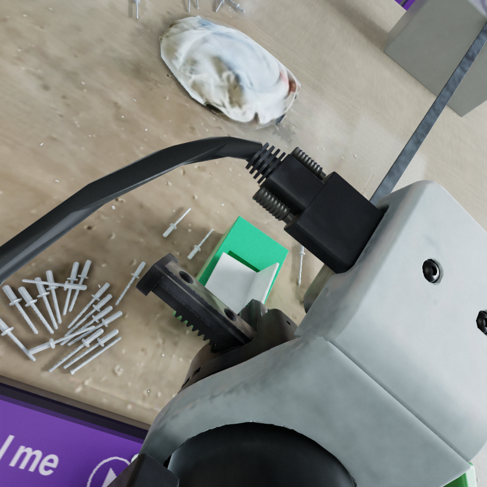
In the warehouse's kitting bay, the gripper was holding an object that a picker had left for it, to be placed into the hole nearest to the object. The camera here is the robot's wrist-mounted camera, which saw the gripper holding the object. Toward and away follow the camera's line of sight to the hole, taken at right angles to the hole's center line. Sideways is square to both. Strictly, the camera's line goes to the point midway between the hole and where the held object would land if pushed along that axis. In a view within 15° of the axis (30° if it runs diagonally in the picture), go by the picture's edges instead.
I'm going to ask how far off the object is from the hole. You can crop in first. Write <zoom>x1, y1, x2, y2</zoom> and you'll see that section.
<zoom>160, 240, 300, 380</zoom>
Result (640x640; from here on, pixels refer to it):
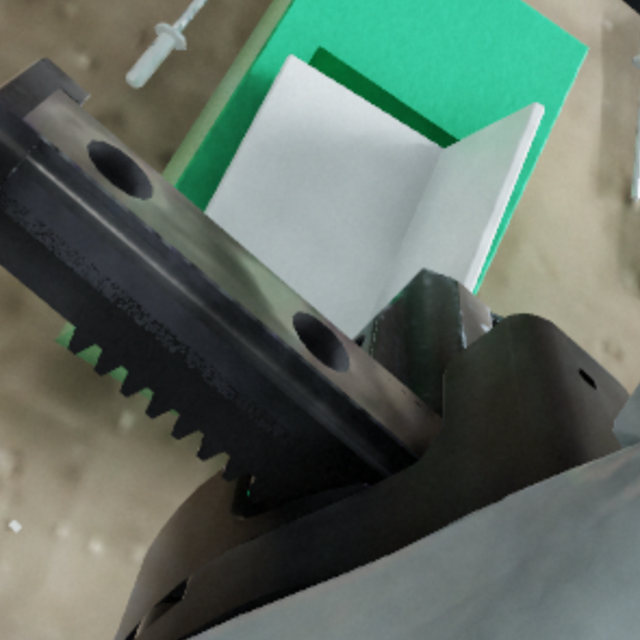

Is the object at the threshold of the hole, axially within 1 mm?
no

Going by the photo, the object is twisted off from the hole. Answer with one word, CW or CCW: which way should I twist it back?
CW

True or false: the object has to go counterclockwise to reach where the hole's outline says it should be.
False.
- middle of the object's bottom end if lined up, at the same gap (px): (353, 191)

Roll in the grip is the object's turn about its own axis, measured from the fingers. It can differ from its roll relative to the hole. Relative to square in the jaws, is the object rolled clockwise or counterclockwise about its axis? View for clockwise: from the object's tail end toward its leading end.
counterclockwise

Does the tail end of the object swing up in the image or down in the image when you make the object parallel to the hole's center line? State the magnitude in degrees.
1.3° up
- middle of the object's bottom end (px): (318, 210)
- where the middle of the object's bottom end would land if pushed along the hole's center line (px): (310, 215)

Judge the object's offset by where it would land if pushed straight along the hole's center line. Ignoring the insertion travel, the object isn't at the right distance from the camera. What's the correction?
Move it farther from the camera.
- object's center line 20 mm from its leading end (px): (364, 186)
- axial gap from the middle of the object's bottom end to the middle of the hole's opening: 4.2 mm
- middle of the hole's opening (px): (344, 196)
